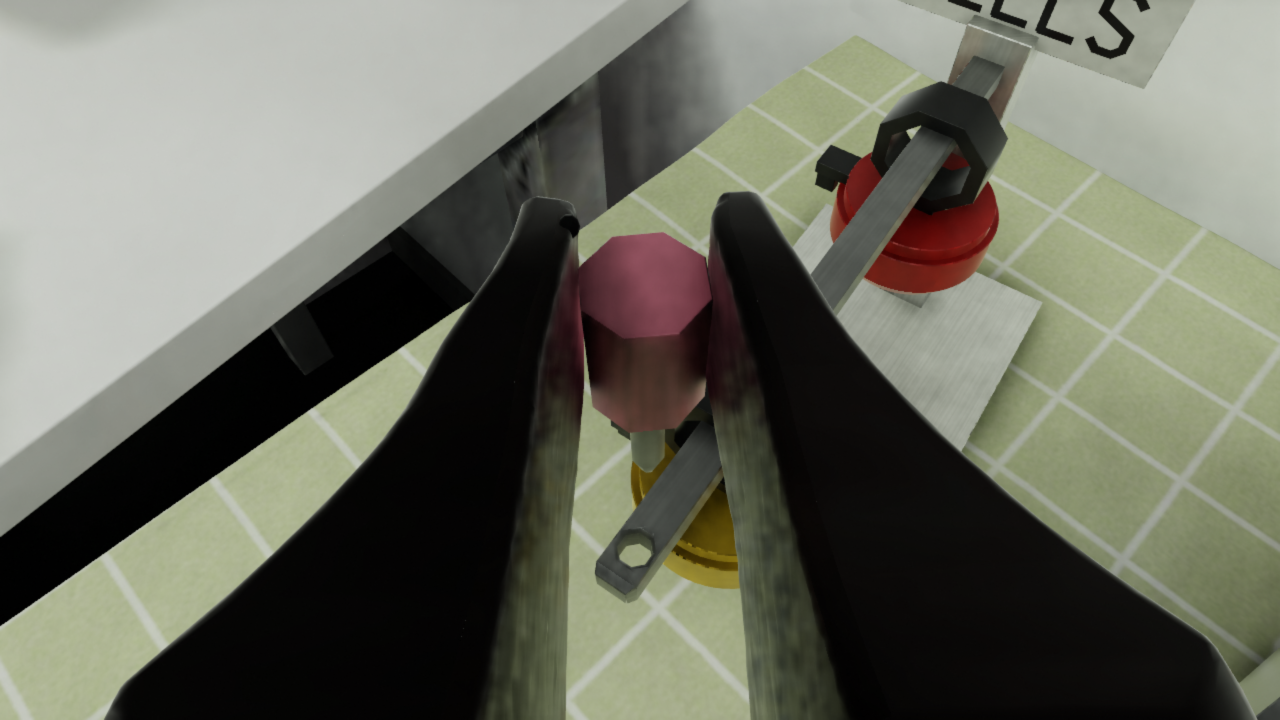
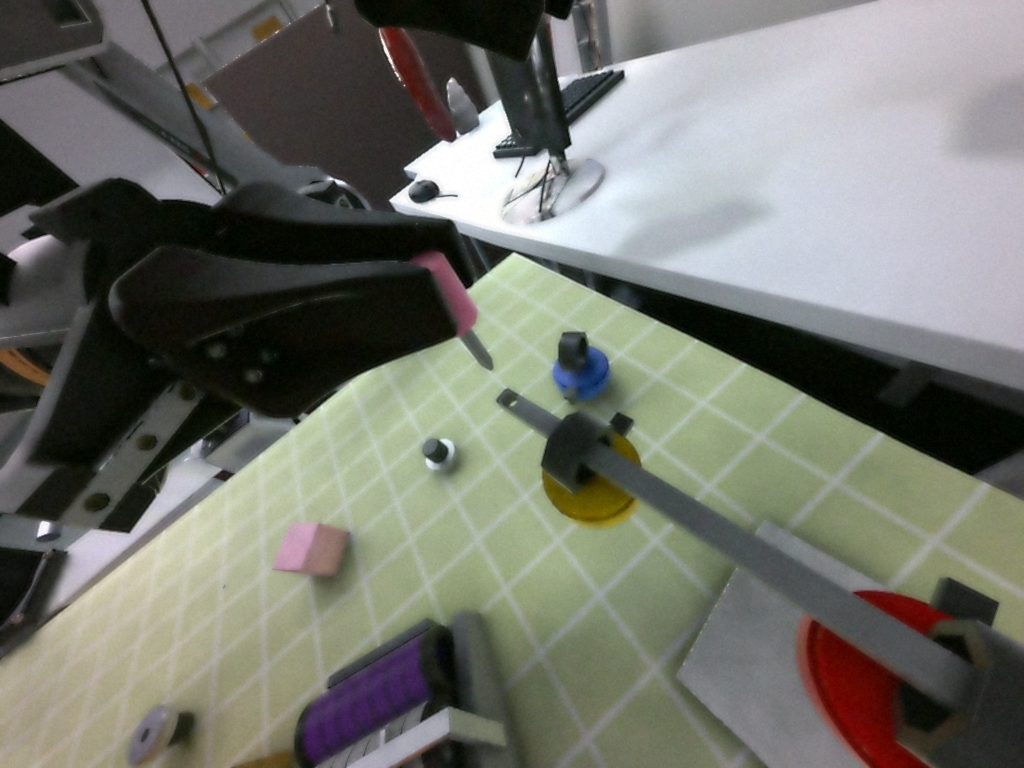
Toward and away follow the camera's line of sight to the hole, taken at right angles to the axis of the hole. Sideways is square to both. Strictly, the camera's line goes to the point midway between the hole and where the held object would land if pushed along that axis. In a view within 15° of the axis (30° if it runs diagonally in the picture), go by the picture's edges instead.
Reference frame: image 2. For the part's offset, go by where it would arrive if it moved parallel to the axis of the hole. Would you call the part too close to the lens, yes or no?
Yes
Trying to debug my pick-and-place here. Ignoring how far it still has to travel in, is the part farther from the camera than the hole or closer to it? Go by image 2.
Closer
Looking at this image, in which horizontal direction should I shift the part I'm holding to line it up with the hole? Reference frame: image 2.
To the left.
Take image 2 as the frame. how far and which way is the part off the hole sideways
1.0 mm right
